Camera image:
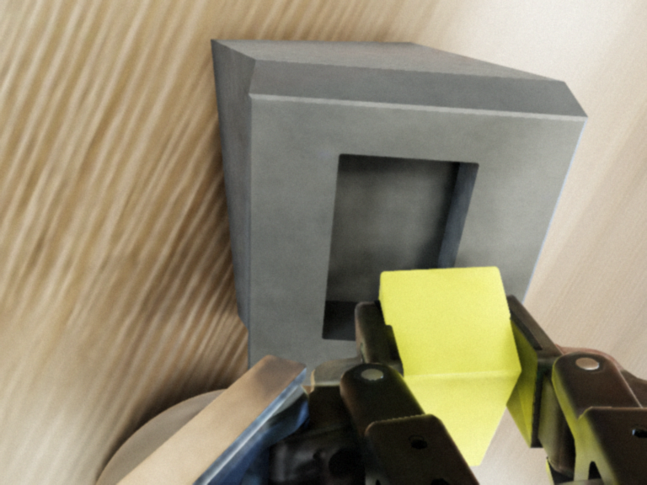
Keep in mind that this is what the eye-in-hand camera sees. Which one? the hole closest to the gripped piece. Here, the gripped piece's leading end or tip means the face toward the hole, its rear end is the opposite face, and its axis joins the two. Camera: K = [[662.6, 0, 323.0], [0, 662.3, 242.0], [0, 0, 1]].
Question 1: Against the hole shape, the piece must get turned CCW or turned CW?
CW

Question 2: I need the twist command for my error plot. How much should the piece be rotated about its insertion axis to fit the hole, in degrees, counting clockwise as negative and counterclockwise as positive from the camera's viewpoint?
-6°

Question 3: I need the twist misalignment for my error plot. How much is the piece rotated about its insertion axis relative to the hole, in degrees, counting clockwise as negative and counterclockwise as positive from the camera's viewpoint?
6°

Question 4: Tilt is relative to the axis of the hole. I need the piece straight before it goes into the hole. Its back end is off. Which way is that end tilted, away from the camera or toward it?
Away from the camera.

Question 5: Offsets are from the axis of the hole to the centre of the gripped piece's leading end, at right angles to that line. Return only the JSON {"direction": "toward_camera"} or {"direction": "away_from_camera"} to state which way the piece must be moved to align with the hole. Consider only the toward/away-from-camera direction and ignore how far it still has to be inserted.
{"direction": "toward_camera"}

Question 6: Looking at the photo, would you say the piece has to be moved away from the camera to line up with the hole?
No

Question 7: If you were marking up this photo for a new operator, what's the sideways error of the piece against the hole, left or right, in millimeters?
Right, 7.0 mm

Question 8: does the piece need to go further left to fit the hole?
yes
